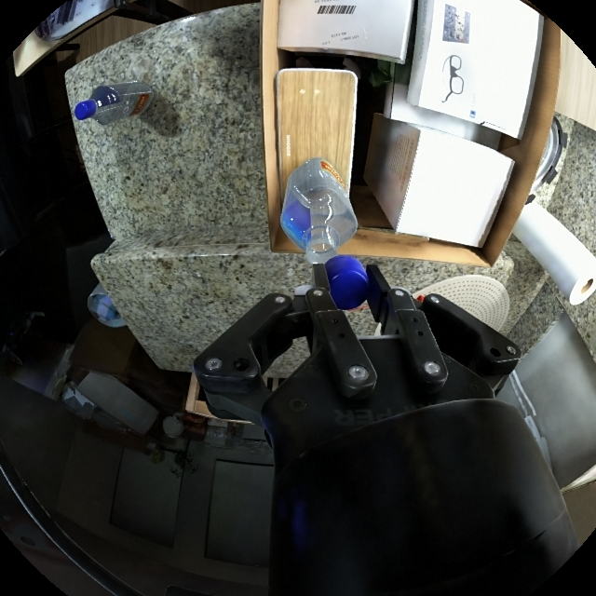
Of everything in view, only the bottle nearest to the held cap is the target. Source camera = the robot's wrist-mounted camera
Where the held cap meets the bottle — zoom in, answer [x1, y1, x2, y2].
[280, 200, 410, 330]
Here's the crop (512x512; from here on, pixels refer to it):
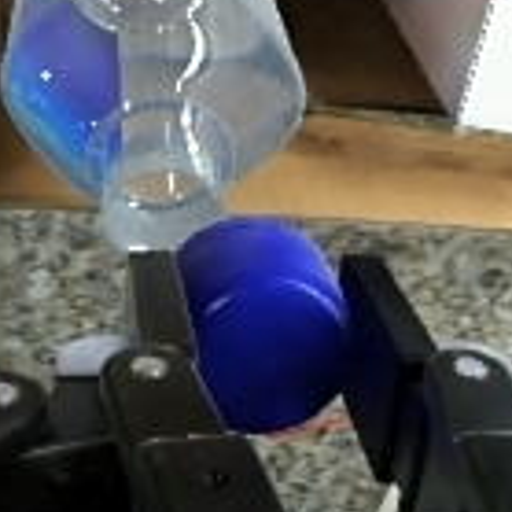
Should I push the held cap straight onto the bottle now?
No. Swing the held cap's rear end 4.1 degrees left and 12.4 degrees away from the camera, pivoting on its leading end. Shift the held cap 13 mm left and 5 mm away from the camera. Then slide it straight on.
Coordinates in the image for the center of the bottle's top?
(164, 218)
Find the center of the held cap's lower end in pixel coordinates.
(245, 297)
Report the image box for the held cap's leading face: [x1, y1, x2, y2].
[157, 215, 331, 373]
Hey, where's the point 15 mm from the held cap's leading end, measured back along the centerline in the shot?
(259, 340)
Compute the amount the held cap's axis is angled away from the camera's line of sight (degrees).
28.7
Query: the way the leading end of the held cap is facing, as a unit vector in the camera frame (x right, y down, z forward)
[-0.01, -0.53, 0.85]
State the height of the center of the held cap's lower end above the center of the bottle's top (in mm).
32
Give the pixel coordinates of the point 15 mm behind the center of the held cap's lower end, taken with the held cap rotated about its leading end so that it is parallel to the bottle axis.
(254, 357)
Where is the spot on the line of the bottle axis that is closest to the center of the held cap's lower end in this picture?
(173, 325)
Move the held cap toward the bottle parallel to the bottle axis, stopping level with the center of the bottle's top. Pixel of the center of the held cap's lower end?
(227, 192)
